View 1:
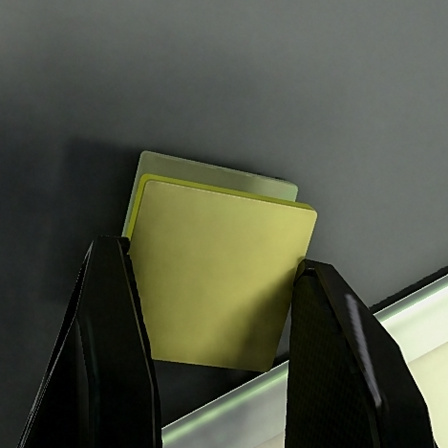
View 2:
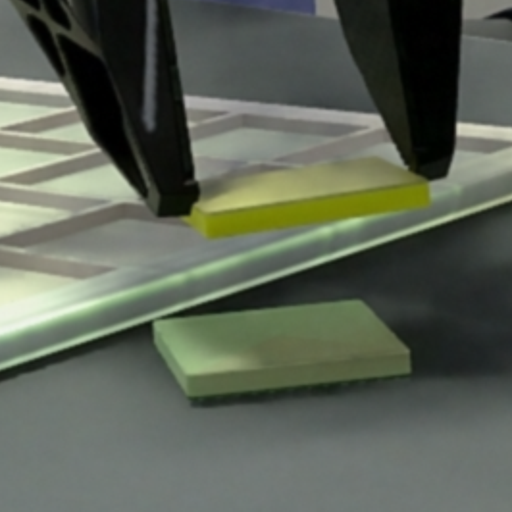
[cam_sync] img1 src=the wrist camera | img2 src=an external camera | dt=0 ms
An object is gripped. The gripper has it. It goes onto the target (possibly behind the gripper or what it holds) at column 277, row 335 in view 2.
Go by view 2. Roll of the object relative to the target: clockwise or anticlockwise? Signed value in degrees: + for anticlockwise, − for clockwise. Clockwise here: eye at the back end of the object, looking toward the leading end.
0

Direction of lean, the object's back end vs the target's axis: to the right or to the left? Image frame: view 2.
left

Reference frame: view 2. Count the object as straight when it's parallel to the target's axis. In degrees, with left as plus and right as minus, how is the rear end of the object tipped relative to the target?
+4°

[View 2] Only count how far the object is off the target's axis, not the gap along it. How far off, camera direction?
1 mm too far from the camera.

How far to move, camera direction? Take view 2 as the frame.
1 mm toward the camera.

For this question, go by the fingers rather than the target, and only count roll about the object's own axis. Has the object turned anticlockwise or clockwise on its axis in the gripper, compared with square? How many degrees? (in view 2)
0°

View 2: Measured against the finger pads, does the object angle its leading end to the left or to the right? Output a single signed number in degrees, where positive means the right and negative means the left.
0

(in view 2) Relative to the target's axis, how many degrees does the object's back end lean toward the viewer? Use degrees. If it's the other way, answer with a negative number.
-4

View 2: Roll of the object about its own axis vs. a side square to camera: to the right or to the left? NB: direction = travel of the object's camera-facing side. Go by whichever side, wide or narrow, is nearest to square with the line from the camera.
right
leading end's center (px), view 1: (206,273)
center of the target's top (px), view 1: (204,248)
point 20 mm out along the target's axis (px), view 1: (237,283)
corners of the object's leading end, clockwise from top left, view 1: (141,172), (311,204), (263,364), (99,344)
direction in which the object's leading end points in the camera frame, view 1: [-0.30, -0.33, 0.89]
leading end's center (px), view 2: (298,209)
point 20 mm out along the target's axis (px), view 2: (268,172)
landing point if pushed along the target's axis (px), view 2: (304,331)
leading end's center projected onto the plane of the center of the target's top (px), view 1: (183,247)
